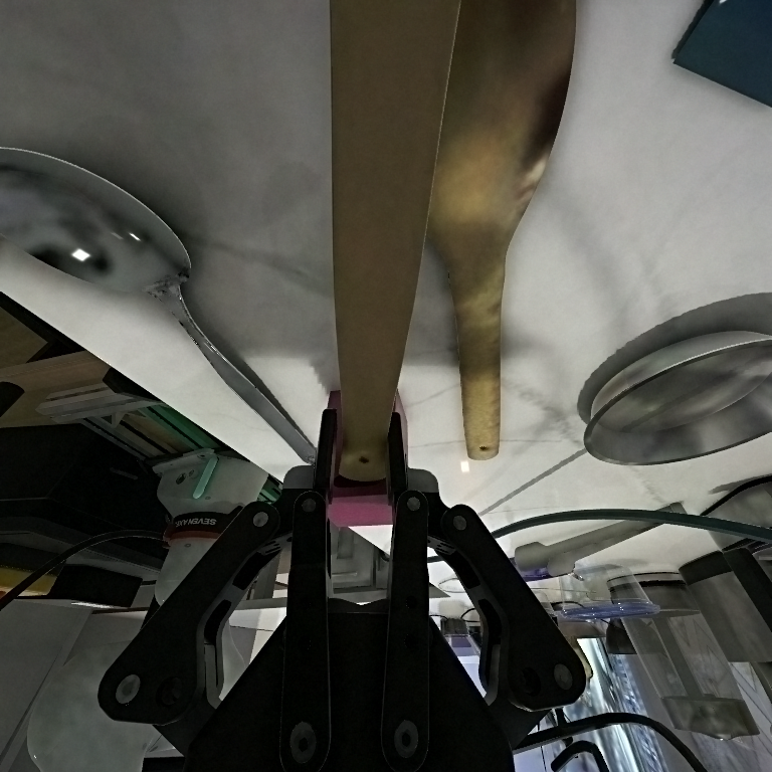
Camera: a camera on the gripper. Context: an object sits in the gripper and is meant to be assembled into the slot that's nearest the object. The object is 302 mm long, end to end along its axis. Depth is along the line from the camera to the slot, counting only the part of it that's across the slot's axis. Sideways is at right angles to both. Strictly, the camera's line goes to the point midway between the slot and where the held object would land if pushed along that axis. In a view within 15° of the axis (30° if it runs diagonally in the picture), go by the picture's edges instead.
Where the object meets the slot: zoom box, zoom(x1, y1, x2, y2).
zoom(210, 330, 450, 570)
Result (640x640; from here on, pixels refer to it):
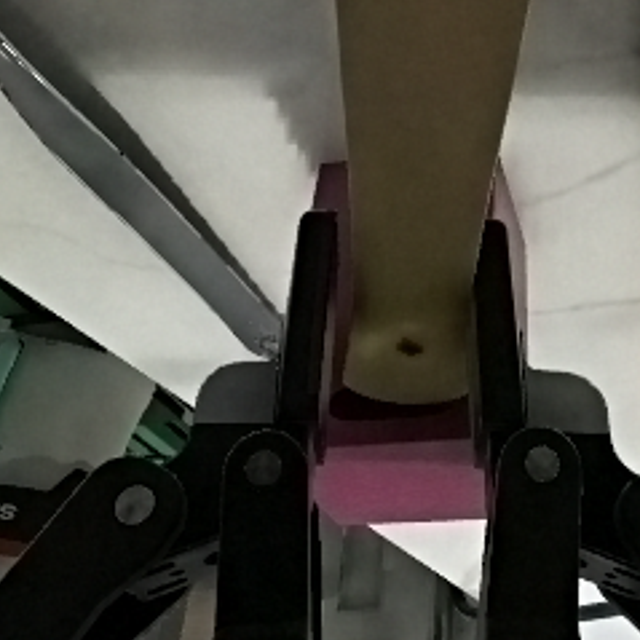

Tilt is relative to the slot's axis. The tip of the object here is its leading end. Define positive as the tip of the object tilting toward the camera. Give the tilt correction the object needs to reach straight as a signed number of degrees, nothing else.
10

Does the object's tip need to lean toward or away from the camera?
It needs to lean toward the camera.

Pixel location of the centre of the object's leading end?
(406, 390)

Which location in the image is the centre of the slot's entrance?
(392, 398)

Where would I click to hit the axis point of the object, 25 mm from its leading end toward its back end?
(410, 330)

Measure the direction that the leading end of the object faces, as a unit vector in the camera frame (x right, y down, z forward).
[-0.09, 0.65, 0.75]

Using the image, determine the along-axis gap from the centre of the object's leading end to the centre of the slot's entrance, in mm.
3.1 mm

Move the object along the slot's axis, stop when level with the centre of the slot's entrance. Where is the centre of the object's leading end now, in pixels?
(410, 396)
